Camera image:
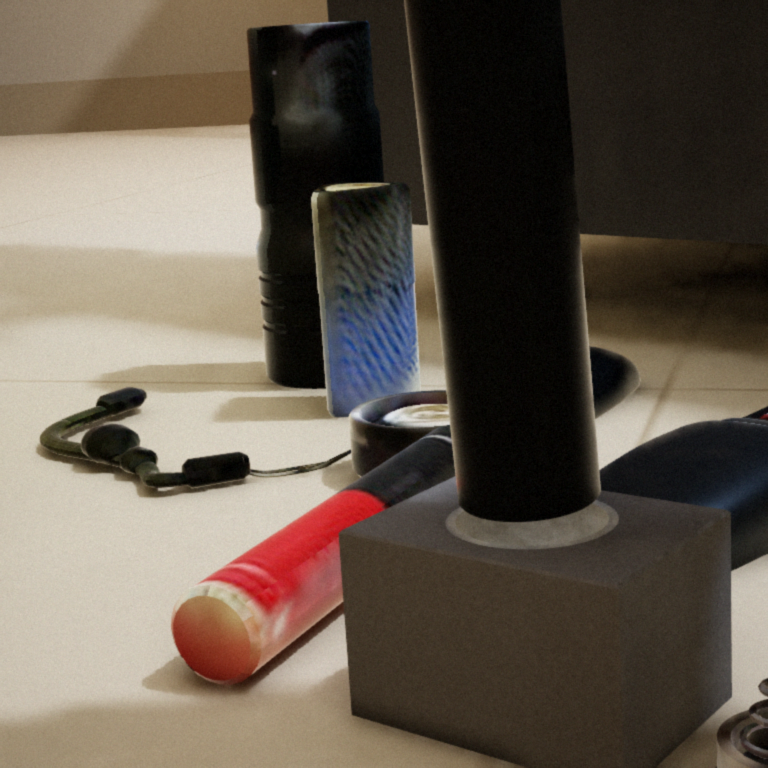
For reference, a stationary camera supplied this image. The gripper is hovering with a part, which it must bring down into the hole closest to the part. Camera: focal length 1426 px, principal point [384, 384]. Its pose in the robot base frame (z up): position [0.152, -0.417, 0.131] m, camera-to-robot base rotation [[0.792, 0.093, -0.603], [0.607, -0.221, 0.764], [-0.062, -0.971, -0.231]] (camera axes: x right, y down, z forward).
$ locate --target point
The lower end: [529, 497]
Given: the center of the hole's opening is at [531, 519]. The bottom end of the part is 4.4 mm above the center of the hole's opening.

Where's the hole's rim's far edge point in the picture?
[530, 495]
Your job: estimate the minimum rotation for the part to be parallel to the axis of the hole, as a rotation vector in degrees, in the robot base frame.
[-3, 2, 0]
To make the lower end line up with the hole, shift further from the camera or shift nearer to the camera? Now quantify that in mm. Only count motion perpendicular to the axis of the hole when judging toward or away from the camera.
0 mm
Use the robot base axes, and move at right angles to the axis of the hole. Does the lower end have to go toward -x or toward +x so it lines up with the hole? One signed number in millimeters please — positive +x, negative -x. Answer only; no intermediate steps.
0
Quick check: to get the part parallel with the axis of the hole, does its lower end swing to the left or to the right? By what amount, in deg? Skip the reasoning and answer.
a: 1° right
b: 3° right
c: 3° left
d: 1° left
c
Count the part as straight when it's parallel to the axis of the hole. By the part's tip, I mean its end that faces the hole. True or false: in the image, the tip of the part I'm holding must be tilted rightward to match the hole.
False
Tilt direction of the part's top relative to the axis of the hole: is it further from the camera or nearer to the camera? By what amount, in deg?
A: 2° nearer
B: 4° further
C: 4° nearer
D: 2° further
A
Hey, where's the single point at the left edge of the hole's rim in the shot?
[455, 521]
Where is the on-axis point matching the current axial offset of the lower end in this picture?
[530, 497]
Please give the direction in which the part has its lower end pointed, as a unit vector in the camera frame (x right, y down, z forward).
[0.12, 0.96, 0.25]
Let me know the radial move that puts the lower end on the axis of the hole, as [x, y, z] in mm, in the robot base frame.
[0.4, -0.1, 0.0]
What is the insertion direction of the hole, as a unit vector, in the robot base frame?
[0.00, 0.00, -1.00]
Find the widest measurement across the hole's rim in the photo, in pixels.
153
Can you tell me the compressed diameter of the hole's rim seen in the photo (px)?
50
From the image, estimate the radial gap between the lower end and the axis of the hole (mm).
0
